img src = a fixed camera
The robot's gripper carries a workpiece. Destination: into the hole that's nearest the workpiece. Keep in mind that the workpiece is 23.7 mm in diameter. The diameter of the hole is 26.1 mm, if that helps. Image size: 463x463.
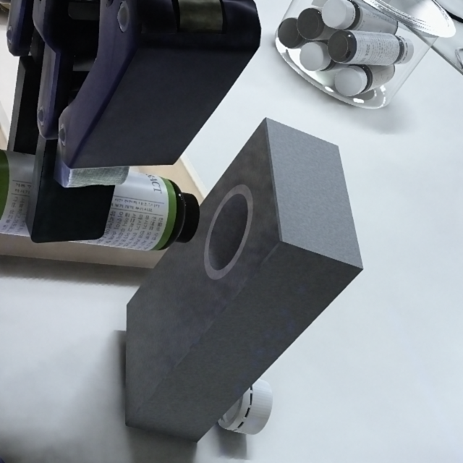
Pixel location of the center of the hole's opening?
(227, 231)
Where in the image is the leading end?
(186, 218)
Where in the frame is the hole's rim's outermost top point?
(240, 193)
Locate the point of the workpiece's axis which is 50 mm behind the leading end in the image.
(39, 196)
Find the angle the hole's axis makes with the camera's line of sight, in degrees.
67°
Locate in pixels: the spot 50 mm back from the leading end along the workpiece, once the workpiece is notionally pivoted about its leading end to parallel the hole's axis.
(38, 168)
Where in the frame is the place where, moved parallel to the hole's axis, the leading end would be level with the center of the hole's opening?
(227, 232)
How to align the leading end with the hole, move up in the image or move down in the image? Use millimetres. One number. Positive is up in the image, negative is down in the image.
0.1
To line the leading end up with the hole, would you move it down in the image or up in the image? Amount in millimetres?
Up, 0.1 mm
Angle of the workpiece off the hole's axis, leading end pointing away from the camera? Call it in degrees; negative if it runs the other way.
10
